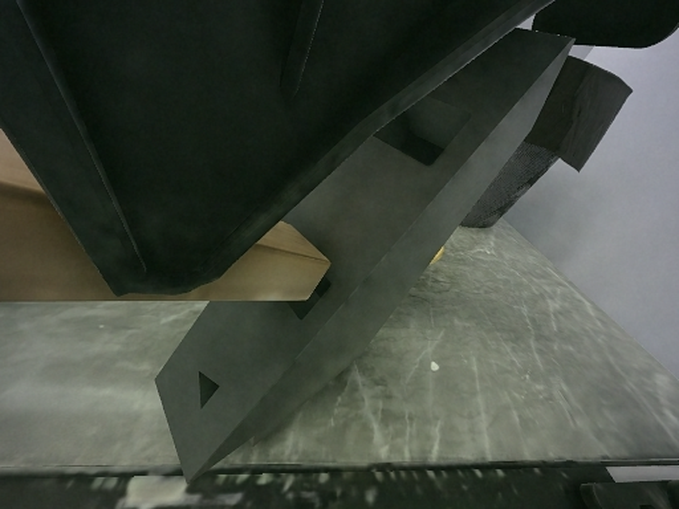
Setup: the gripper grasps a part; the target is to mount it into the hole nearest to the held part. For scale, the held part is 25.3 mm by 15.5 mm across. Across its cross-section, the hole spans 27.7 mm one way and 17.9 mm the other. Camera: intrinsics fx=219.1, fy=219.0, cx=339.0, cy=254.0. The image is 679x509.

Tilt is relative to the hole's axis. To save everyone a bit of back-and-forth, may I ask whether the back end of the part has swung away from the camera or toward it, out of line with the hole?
Away
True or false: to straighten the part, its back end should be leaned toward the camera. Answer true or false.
true
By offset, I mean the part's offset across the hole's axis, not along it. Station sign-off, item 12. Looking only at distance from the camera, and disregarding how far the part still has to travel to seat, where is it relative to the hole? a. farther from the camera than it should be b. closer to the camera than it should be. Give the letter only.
b
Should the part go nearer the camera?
No
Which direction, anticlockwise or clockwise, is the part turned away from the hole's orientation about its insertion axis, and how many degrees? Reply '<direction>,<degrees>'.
anticlockwise,4
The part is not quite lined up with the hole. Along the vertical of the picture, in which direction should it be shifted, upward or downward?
Downward
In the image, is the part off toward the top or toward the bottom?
Top
